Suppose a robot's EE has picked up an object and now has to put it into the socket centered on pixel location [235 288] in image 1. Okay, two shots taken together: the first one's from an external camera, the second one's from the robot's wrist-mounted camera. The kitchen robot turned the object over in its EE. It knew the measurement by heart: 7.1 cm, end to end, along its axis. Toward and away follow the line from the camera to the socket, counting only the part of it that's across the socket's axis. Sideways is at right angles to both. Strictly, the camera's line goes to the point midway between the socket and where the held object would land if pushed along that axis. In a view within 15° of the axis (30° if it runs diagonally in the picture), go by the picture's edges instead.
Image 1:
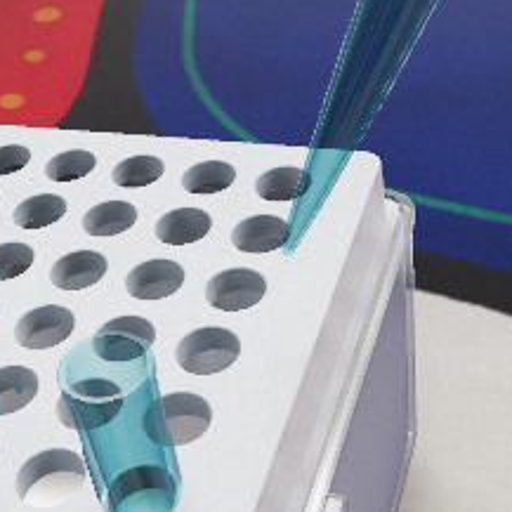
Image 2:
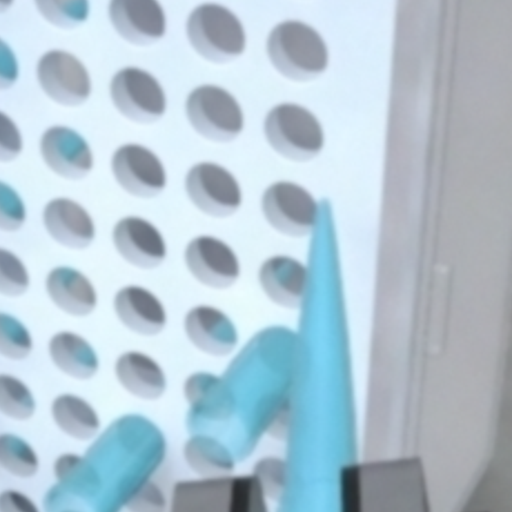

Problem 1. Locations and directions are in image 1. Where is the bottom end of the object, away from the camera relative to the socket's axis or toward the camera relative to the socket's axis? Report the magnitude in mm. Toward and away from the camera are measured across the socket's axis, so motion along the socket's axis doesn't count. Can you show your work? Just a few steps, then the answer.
Image 1: leading end at (285, 251), socket at (235, 288)
Image 2: leading end at (323, 202), socket at (293, 134)
Let g be the gap along the axis, d the offset away from image 1's camera, and s the offset to the right in image 1
s ≈ 6.5 mm
In image 1 it looks 3.1 mm out along the axis: 0.75 g + 0.66 d - 0.02 s = 3.1
In image 2 it looks 2.9 mm out along the axis: 0.57 g - 0.41 d - 0.71 s = 2.9
Solving: g = 9.2 mm, d = -5.6 mm
So: 5.6 mm toward
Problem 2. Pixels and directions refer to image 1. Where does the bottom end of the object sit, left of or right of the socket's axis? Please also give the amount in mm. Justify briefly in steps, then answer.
Leading end at (285, 251), socket at (235, 288)
Gap along the axis ≈ 9.2 mm
Pushed straight in, it lands at (294, 311)
Its miss has a component of 54.6 px right
Scale that way ≈ 8.44 px/mm
Offset = 54.6 / 8.44 = 6.5 mm
So: 6.5 mm right
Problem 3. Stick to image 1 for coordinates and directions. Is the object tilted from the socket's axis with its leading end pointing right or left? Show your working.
Leading end at (285, 251)
30 mm back along its center line: (372, 55)
If it were straight, that would be at (253, 16)
The difference has a component of 108.4 px right
At about 10.67 px/mm, that's 108.4 / 10.67 = 10.2 mm
Its back end leans asin(10.2 / 30) = 20° that way, so its leading end points left
So: left
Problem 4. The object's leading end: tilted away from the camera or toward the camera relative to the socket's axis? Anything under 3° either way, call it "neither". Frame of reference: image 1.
away
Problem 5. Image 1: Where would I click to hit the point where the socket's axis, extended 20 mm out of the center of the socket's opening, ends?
(211, 155)
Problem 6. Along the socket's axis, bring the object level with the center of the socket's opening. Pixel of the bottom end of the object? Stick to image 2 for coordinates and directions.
(354, 169)
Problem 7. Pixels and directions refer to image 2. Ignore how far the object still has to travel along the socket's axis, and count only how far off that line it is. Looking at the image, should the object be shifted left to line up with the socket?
Yes
